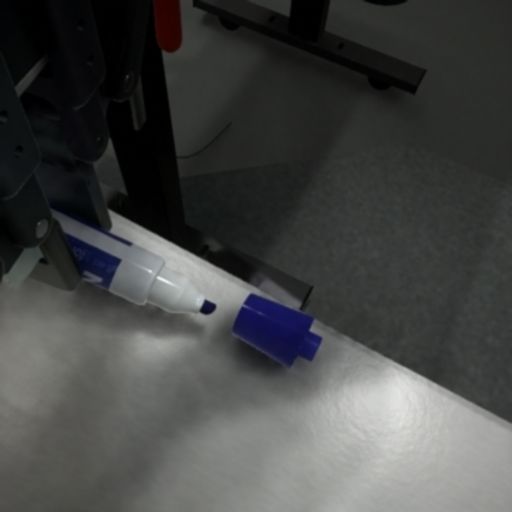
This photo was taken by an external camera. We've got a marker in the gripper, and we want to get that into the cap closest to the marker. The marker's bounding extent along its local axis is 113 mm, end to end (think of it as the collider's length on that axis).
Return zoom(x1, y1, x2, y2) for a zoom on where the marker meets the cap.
zoom(110, 240, 280, 410)
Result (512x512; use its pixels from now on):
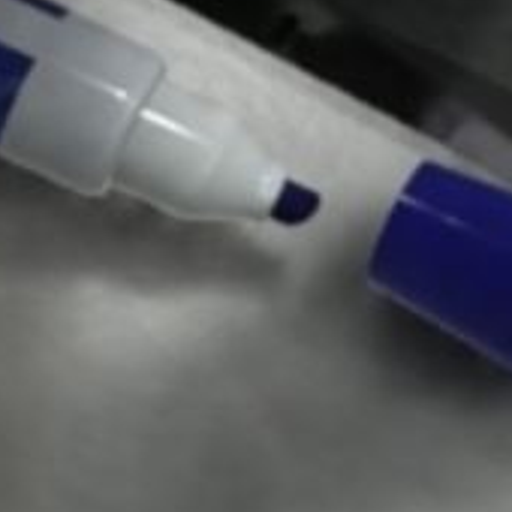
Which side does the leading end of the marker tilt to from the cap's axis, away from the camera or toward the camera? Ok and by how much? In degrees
away, 16°
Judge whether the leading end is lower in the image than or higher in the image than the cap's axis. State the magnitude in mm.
lower, 2.9 mm
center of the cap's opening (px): [397, 220]
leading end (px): [316, 210]
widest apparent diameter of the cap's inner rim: 119 px
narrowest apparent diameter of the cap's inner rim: 18 px
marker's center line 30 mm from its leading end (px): [68, 91]
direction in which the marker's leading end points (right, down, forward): [0.89, 0.44, 0.10]
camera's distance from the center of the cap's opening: 17.4 cm
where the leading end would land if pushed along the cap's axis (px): [379, 241]
